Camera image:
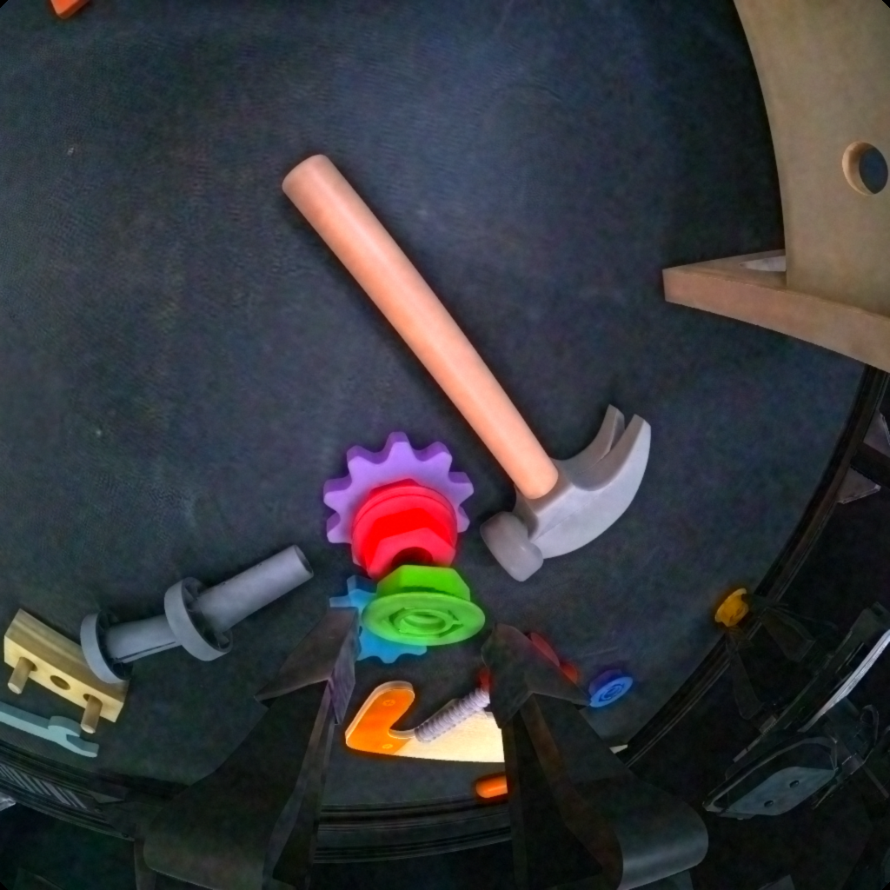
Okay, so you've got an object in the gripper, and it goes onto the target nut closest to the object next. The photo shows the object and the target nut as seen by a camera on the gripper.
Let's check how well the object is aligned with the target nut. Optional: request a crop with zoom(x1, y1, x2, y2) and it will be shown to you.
zoom(320, 480, 520, 680)
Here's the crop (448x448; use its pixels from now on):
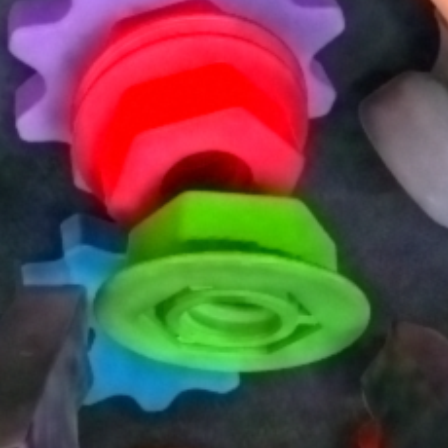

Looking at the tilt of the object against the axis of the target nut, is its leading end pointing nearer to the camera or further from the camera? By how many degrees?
nearer, 15°

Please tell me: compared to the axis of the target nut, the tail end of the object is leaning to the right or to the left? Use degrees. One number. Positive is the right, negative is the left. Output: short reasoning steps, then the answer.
Leading end at (233, 239)
10 mm back along its center line: (231, 307)
If it were straight, that would be at (249, 292)
The difference has a component of 21.7 px to the left
At about 7.98 px/mm, that's 21.7 / 7.98 = 2.7 mm
Its tail end leans asin(2.7 / 10) = 16° that way, so its leading end points to the right
So: -16

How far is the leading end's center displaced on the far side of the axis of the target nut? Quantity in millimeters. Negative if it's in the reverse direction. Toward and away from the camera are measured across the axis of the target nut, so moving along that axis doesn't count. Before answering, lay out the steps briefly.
Leading end at (233, 239), target nut at (206, 189)
Gap along the axis ≈ 5.6 mm
Pushed straight on, it lands at (224, 212)
Its miss has a component of 26.5 px further from the camera
Scale that way ≈ 5.42 px/mm
Offset = 26.5 / 5.42 = 4.9 mm
So: 4.9

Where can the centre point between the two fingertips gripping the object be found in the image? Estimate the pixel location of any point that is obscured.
(232, 299)

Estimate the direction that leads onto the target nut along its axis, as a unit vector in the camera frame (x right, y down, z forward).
[-0.24, -0.41, 0.88]

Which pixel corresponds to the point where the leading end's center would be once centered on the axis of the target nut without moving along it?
(214, 217)
